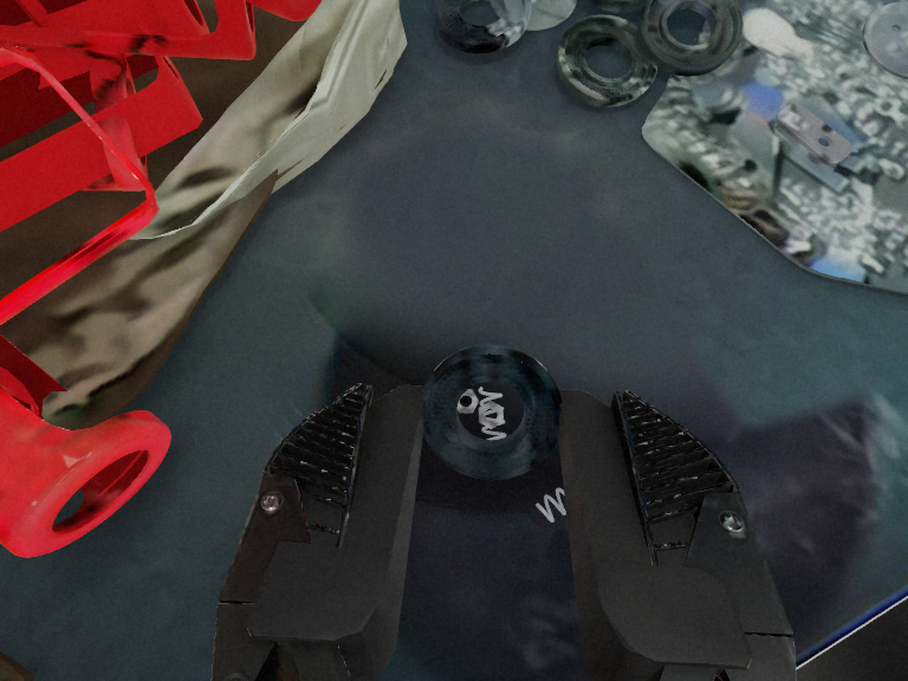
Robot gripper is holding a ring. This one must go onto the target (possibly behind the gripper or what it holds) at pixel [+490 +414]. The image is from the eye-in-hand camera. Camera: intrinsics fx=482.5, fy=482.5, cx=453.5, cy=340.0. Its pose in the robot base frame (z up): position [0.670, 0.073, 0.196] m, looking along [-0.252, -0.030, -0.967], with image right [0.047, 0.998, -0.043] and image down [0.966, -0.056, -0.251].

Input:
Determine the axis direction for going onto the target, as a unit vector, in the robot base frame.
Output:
[0.00, 0.00, -1.00]
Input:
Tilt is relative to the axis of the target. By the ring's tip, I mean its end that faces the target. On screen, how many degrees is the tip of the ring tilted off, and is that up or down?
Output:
28°, up
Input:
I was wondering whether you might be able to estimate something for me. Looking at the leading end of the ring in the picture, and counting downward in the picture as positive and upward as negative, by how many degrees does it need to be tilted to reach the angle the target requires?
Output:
+28°
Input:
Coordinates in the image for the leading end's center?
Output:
(490, 409)
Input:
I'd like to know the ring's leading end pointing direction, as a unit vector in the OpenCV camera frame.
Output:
[0.09, -0.23, 0.97]
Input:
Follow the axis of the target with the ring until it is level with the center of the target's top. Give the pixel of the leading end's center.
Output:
(489, 413)
